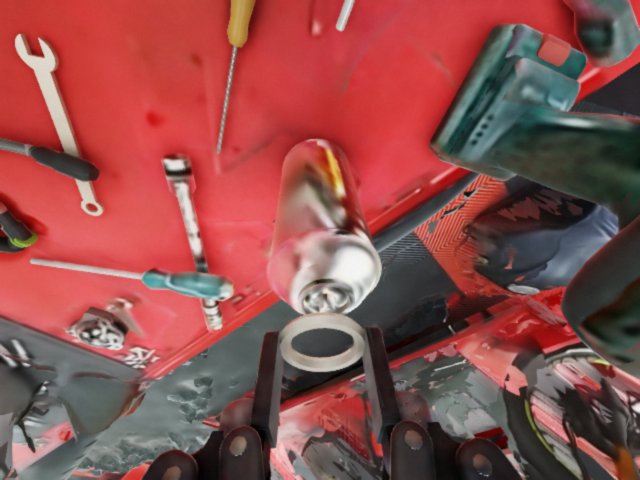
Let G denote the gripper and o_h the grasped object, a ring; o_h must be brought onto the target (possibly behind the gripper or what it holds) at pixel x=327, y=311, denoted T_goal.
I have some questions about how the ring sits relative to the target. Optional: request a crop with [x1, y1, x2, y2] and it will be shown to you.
[230, 270, 370, 410]
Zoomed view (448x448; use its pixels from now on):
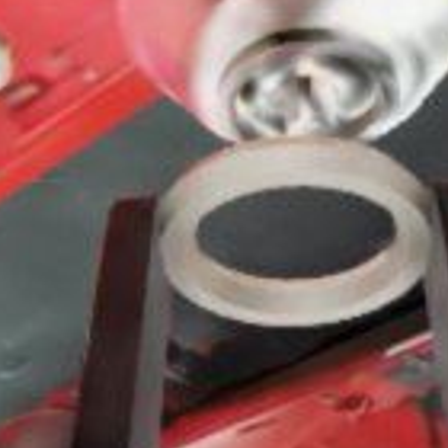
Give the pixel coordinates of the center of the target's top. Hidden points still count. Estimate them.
[312, 133]
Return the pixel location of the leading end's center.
[295, 220]
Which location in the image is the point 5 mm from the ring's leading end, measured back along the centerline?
[296, 251]
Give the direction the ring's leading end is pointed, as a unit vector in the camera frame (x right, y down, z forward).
[-0.03, -0.60, 0.80]
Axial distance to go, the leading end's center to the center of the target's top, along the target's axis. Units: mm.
14.6 mm
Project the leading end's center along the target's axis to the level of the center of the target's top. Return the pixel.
[290, 137]
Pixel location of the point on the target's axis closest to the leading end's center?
[318, 215]
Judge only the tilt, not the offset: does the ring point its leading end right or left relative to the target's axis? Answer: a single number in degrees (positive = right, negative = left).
1.1
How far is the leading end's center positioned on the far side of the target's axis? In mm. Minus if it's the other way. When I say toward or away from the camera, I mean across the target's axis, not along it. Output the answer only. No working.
0.7
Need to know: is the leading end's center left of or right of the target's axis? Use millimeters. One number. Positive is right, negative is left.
-3.4
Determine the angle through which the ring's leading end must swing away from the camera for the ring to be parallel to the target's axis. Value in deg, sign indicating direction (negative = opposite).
-1.4
